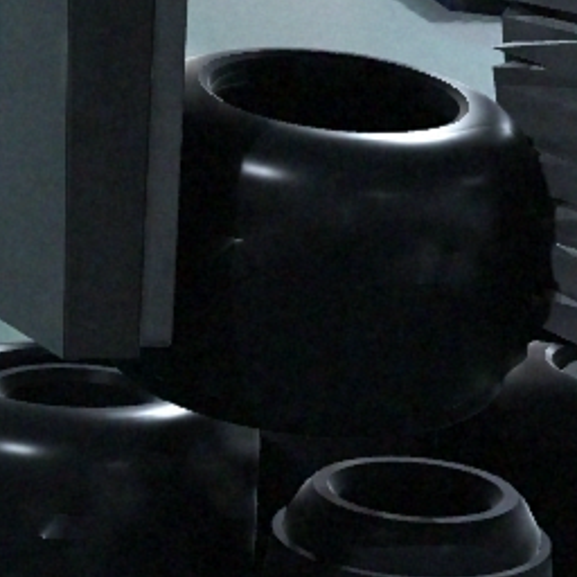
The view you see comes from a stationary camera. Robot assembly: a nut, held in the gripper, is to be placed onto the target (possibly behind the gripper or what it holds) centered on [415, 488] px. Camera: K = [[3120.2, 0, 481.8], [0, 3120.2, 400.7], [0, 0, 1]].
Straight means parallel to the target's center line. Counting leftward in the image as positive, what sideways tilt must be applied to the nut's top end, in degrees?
2°

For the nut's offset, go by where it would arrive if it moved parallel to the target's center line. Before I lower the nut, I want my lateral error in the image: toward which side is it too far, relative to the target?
The left.

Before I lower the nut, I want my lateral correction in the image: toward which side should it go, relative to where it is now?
The right.

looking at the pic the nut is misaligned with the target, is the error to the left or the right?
to the left

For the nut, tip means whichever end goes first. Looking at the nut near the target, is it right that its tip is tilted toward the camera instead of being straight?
No

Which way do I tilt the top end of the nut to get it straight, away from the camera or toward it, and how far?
Away from the camera, 6 degrees

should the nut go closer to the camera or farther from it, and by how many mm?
farther from the camera, 3.6 mm

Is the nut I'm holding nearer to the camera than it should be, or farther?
It's nearer than it should be.
